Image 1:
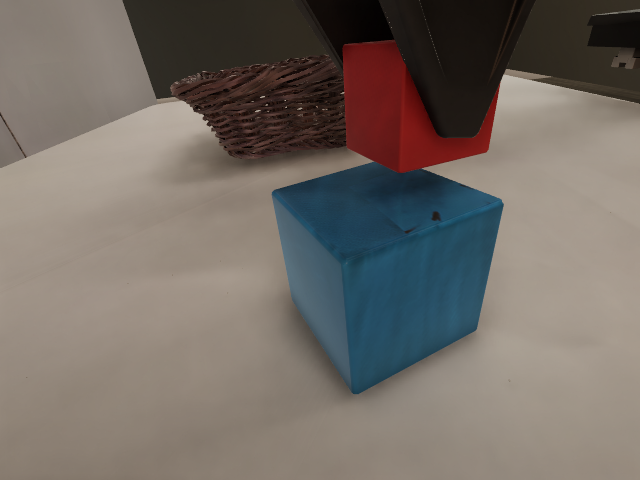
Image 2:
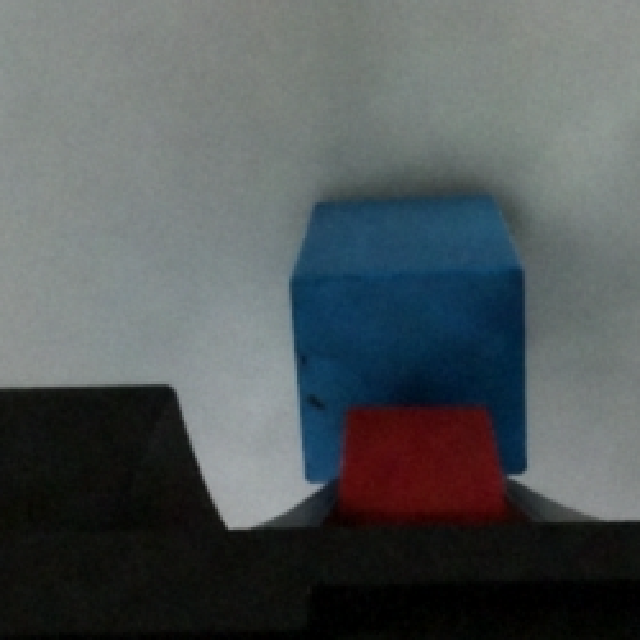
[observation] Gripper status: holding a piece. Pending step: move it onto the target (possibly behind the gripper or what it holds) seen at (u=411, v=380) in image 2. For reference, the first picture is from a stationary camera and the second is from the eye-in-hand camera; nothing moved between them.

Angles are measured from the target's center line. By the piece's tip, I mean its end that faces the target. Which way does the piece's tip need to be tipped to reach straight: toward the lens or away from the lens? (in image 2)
Away from the lens, by 2°.

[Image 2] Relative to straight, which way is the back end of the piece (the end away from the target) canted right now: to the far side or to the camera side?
Far side

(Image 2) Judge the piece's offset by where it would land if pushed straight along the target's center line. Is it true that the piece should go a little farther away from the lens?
No

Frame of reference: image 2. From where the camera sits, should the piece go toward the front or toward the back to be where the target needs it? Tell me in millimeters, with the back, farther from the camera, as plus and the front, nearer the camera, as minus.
-14.0 mm

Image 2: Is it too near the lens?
No

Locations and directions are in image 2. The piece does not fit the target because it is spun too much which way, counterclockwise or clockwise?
clockwise
